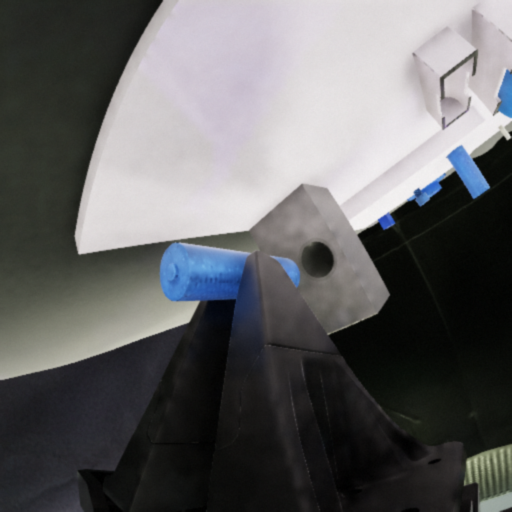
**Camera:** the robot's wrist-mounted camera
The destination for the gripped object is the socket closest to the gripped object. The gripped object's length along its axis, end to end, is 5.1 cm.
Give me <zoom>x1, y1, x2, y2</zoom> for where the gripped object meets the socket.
<zoom>170, 170, 380, 380</zoom>
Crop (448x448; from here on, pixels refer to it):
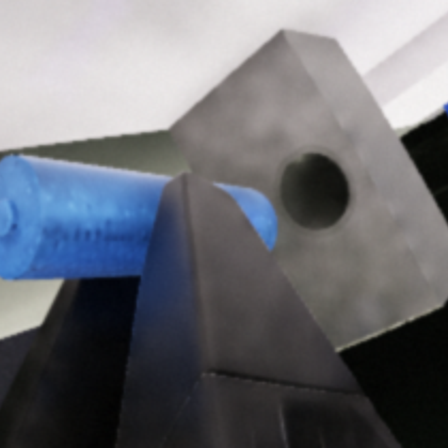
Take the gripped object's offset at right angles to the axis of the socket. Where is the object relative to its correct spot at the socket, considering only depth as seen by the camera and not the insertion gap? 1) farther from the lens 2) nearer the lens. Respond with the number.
1
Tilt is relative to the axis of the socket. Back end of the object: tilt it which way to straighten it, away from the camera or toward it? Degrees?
Away from the camera, 5°
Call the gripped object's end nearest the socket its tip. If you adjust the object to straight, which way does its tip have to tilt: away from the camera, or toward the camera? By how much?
Toward the camera, 5 degrees
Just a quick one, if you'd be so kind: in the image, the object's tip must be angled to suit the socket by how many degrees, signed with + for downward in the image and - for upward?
-12°
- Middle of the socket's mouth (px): (313, 191)
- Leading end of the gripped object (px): (244, 228)
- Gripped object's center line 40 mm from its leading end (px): (71, 221)
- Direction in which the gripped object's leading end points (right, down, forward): [0.63, 0.09, 0.77]
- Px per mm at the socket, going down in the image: 4.7
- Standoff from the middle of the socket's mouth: 22.0 mm
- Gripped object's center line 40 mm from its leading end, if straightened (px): (72, 292)
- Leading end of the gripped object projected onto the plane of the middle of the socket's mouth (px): (300, 206)
